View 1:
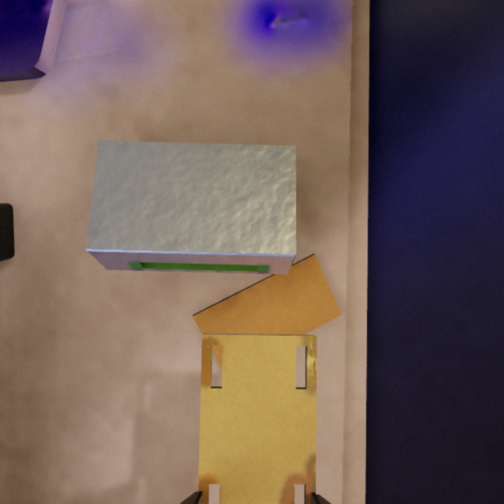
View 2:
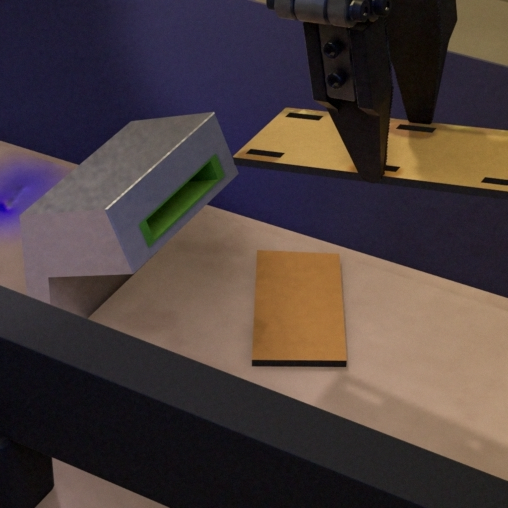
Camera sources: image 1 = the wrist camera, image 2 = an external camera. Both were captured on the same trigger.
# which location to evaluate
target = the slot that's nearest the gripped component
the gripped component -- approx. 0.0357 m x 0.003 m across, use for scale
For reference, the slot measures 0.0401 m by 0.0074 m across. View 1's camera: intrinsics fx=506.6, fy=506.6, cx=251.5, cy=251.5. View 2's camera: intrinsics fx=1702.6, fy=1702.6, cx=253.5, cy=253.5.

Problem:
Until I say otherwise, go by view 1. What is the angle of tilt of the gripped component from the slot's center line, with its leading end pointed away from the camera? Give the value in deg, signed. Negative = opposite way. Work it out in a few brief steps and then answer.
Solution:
If it were straight, the gripped component would be seen about 83° from end-on
It's seen about 95° from end-on
Its back end leans 95 - 83 = 12° away from the camera, so its leading end points towards the camera
So: -12
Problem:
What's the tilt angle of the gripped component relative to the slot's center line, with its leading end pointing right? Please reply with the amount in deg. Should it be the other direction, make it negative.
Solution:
-1
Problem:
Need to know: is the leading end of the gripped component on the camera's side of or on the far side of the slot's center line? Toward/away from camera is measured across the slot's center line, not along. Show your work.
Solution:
View 1: leading end at [259, 334], slot at [199, 266]
View 2: leading end at [260, 135], slot at [183, 199]
Let g be the gap along the axis, d the offset away from view 1's camera, and s the offset to the right in view 1
s ≈ 20.4 mm
In view 1 it looks 20.3 mm out along the axis: 0.97 g + 0.25 d - 0.01 s = 20.3
In view 2 it looks -19.2 mm across the axis (down is positive): 0.9 d - 0.43 s = -19.2
Solving: g = 24.1 mm, d = -11.6 mm
So: camera's side
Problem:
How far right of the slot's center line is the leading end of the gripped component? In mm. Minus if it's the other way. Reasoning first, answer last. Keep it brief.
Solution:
Leading end at [259, 334], slot at [199, 266]
Gap along the axis ≈ 24.2 mm
Pushed straight in, it lands at [260, 260]
Its miss has a component of 60.8 px right
Scale that way ≈ 2.97 px/mm
Offset = 60.8 / 2.97 = 20.5 mm
So: 20.5
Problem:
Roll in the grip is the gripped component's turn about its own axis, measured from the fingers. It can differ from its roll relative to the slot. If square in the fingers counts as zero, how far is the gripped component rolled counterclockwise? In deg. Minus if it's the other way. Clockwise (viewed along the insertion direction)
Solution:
-2
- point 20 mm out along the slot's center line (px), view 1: [196, 324]
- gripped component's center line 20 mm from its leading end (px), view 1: [258, 399]
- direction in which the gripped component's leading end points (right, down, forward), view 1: [0.02, -1.00, 0.08]
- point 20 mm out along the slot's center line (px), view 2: [229, 195]
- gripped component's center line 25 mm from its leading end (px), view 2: [325, 143]
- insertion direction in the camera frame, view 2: [-0.79, 0.04, 0.61]
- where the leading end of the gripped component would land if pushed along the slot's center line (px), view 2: [204, 141]
